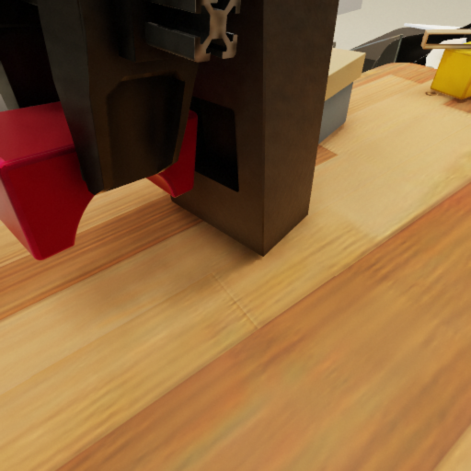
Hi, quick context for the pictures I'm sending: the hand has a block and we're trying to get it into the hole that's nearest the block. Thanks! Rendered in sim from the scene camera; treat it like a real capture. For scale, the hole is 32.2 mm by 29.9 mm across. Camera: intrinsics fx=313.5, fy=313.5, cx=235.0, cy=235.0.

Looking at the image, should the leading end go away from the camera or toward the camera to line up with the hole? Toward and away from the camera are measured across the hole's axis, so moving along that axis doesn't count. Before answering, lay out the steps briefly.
Leading end at [171, 139], hole at [206, 143]
Gap along the axis ≈ 5.1 mm
Pushed straight in, it lands at [181, 134]
Its miss has a component of 18.6 px away from the camera
Scale that way ≈ 1.44 px/mm
Offset = 18.6 / 1.44 = 12.9 mm
So: toward
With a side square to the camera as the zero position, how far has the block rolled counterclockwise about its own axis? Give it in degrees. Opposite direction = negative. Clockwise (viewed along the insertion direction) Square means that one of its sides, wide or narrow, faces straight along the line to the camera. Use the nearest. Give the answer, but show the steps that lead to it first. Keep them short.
Across its leading end, its midline runs from [171, 174] to [171, 98]
Square to the camera, that would run from [184, 177] to [156, 97]
So it's rolled about 32° clockwise
So: -32
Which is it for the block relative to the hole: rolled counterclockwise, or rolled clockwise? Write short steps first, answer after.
Across its leading end, its midline runs from [171, 174] to [171, 98]
Matched to the hole, that would run from [173, 175] to [168, 96]
So it's rolled about 6° clockwise
So: clockwise
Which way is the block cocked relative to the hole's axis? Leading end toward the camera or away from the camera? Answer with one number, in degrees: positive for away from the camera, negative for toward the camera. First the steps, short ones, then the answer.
If it were straight, the block would be seen about 60° from end-on
It's seen about 54° from end-on
Its rear end leans 60 - 54 = 6° toward the camera, so its leading end points away from the camera
So: 6
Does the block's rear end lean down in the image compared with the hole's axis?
no
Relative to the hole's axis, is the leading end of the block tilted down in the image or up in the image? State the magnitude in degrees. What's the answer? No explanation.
down, 7°
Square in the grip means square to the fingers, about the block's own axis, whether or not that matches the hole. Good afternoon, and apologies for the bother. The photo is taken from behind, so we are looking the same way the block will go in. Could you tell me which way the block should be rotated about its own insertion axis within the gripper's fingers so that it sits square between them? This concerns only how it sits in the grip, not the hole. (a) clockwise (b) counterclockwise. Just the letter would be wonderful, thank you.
b
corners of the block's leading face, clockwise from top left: [145, 85], [200, 112], [195, 189], [149, 160]
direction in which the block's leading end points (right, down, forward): [0.65, -0.44, 0.63]
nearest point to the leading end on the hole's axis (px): [196, 148]
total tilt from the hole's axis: 10°
